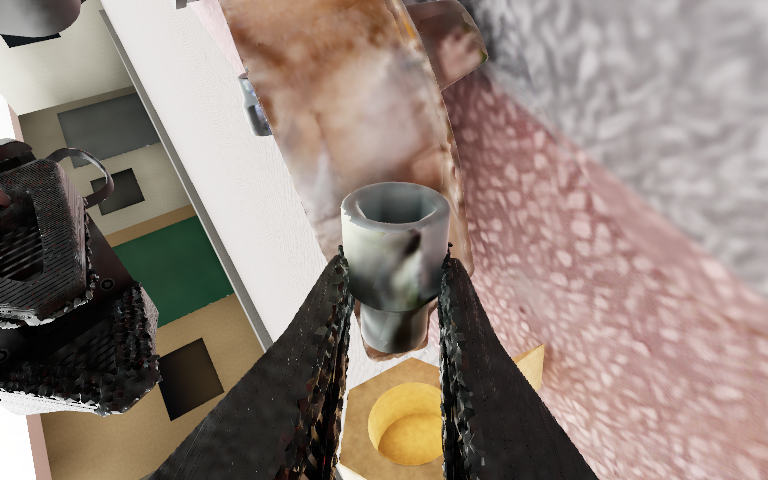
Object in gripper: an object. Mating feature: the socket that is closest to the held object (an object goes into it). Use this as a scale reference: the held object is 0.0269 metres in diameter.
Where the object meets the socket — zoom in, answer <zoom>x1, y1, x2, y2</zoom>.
<zoom>260, 10, 730, 480</zoom>
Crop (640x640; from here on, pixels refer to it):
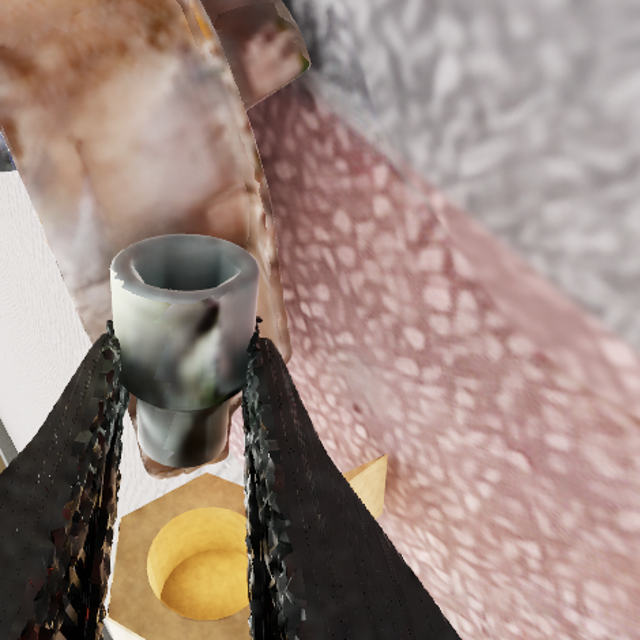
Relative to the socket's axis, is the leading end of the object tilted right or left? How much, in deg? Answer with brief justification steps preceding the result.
Leading end at (182, 436)
30 mm back along its center line: (184, 322)
If it were straight, that would be at (159, 327)
The difference has a component of 24.9 px right
At about 5.21 px/mm, that's 24.9 / 5.21 = 4.8 mm
Its tail end leans asin(4.8 / 30) = 9° that way, so its leading end points left
Answer: 9 degrees left
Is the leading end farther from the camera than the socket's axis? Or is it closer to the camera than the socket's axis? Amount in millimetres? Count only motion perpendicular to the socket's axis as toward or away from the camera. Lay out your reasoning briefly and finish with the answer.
Leading end at (182, 436), socket at (207, 558)
Gap along the axis ≈ 42.5 mm
Pushed straight in, it lands at (205, 550)
Its miss has a component of 8.1 px farther from the camera
Scale that way ≈ 3.5 px/mm
Offset = 8.1 / 3.5 = 2.3 mm
Answer: 2.3 mm farther
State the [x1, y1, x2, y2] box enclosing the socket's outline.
[146, 507, 269, 620]
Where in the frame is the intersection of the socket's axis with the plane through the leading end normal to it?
(183, 444)
